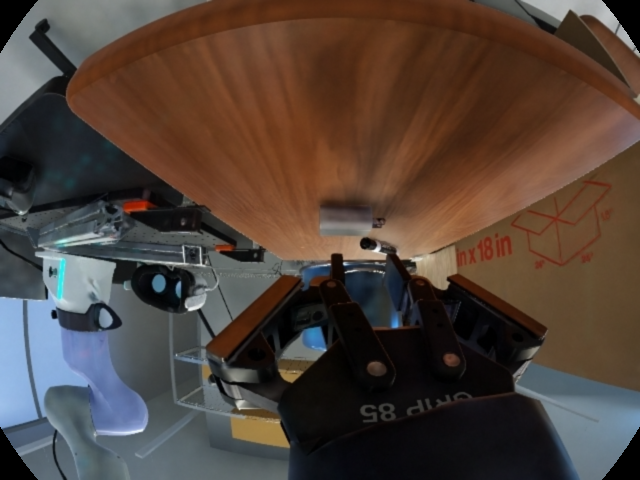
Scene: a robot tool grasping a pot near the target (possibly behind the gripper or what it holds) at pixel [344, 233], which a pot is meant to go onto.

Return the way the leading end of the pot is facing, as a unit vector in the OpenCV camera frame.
[0.00, -0.96, 0.28]
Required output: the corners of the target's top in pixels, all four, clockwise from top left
(319, 229), (372, 229), (366, 236), (318, 236)
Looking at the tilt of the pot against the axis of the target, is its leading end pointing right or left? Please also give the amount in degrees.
0.7° left
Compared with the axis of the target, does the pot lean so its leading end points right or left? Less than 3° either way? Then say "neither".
neither
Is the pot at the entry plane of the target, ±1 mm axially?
no
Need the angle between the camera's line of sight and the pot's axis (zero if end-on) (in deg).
80.4
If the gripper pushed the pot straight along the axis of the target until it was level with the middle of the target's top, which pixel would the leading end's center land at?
(351, 233)
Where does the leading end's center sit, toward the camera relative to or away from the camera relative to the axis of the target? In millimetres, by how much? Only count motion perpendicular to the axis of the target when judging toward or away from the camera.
Unclear from this view: somewhere between 9.0 mm toward and 9.0 mm away. A closer look or another angle would help.
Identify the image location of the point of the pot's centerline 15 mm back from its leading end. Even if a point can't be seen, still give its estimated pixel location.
(352, 286)
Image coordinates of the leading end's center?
(352, 270)
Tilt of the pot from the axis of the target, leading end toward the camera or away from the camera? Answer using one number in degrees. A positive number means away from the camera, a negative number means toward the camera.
4.8
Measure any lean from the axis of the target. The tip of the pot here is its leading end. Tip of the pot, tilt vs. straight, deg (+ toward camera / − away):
-4.8°
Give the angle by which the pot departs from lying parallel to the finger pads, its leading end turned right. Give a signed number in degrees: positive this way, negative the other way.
-0.7
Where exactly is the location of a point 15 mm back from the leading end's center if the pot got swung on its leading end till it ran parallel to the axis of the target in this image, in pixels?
(352, 286)
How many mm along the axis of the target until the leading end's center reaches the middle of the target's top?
34.9 mm
